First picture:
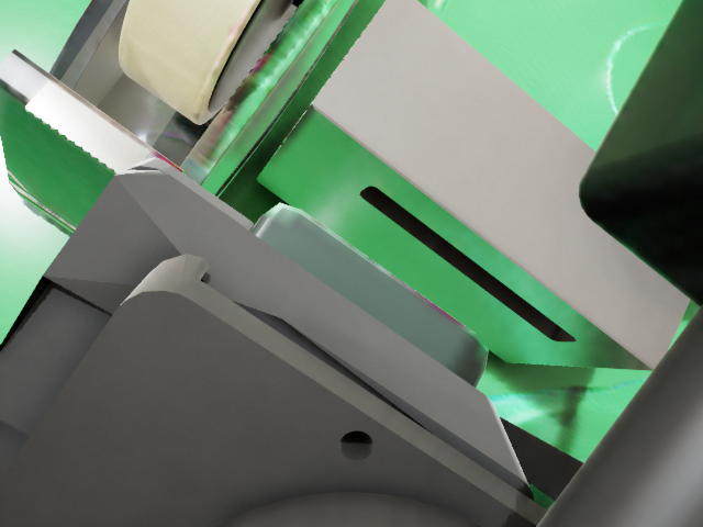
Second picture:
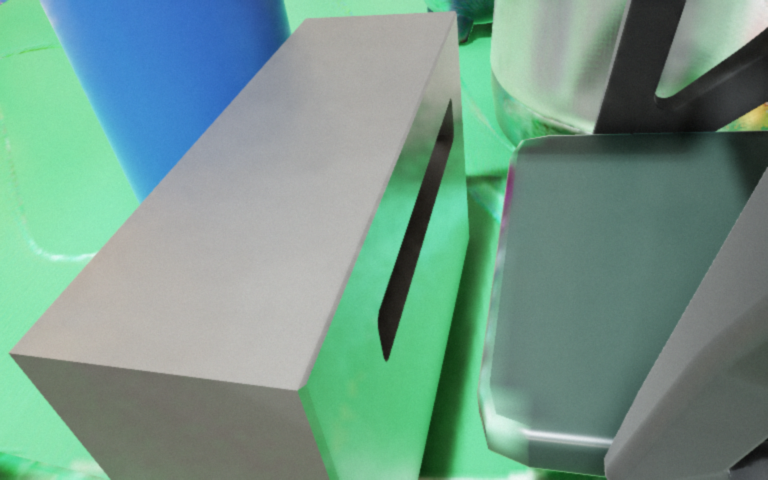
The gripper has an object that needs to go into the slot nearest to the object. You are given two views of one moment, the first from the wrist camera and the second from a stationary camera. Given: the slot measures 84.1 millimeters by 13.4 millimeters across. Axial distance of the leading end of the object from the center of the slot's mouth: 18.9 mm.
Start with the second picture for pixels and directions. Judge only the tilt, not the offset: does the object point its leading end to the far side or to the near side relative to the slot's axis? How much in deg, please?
1 degree to the far side
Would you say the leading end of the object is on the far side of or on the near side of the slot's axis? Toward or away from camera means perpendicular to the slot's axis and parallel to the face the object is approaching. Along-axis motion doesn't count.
near side
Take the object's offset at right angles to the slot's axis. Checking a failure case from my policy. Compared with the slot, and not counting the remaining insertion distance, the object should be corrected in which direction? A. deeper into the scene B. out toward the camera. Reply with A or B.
A
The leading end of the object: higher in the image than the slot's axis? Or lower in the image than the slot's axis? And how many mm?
11.0 mm lower
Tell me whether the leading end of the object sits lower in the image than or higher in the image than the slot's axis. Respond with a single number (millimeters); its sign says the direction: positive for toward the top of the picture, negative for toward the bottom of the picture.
-11.0
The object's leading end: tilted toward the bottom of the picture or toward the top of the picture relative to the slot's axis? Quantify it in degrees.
2 degrees down
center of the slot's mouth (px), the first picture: [469, 268]
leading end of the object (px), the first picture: [388, 274]
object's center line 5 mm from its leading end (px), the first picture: [379, 288]
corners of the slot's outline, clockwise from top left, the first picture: [356, 193], [371, 183], [579, 341], [553, 341]
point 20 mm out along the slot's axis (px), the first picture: [439, 321]
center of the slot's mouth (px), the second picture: [424, 205]
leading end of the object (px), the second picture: [497, 261]
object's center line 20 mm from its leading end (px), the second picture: [608, 265]
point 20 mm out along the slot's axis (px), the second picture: [512, 209]
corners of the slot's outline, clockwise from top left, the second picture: [451, 94], [454, 136], [385, 368], [375, 319]
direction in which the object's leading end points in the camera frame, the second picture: [-0.96, -0.02, 0.28]
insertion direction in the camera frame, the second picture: [-0.96, -0.05, 0.27]
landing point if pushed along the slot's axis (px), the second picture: [401, 255]
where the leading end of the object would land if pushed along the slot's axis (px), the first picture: [419, 223]
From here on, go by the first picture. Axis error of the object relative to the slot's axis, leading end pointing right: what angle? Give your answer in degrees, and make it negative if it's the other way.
-1
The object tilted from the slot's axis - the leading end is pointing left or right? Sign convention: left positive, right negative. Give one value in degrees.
1
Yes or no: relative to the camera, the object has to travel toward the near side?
No
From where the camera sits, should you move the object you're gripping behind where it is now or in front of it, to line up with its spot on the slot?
Behind
